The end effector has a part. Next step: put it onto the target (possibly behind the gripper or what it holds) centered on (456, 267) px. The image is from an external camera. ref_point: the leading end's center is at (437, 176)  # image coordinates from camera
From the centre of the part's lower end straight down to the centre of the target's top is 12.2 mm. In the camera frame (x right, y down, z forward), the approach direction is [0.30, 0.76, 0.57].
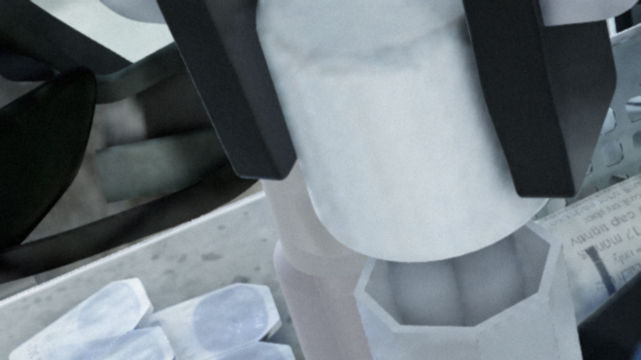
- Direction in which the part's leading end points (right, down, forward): [0.34, 0.66, 0.67]

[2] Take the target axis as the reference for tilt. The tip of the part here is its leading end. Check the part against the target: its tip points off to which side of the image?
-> Right
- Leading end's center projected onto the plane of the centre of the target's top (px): (453, 245)

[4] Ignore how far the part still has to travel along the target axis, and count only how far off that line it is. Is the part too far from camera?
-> Yes

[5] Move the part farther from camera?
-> No
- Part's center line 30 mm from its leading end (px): (389, 2)

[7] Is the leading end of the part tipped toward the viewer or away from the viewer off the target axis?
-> Away
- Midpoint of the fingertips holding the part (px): (424, 142)
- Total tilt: 8.1 deg
